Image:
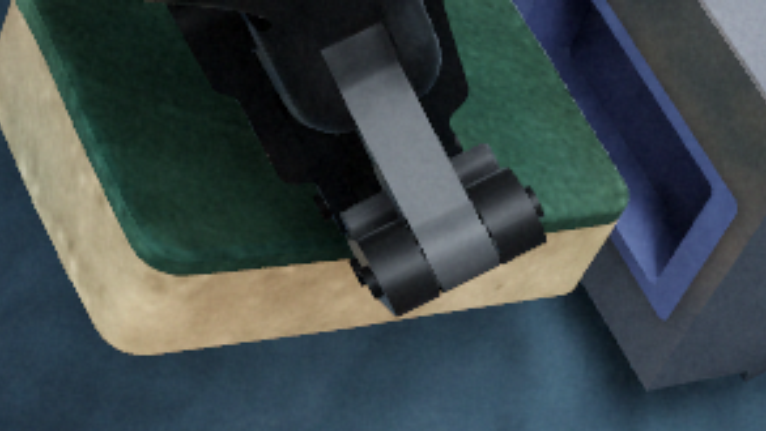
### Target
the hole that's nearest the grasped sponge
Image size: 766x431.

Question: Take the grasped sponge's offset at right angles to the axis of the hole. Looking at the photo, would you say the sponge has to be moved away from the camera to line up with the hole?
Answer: No

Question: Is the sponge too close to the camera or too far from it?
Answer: Too far

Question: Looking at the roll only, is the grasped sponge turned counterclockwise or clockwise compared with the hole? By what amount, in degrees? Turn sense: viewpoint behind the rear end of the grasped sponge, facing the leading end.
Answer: clockwise, 2°

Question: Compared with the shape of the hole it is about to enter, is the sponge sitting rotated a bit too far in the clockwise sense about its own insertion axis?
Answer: Yes

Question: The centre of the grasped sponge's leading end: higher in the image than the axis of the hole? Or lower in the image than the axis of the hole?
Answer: lower

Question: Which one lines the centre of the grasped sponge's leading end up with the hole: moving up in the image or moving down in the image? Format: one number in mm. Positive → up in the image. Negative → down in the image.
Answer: +1.7

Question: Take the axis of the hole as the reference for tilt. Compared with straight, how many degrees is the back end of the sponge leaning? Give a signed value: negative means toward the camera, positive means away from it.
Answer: -3°

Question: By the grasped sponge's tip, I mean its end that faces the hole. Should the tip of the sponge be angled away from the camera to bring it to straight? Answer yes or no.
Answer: no

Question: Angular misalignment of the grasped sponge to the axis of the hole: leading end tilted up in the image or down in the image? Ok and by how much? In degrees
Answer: 0°
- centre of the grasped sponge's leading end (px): x=540, y=129
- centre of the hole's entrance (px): x=606, y=117
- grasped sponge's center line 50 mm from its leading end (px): x=345, y=140
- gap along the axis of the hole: 14.6 mm
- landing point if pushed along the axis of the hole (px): x=593, y=126
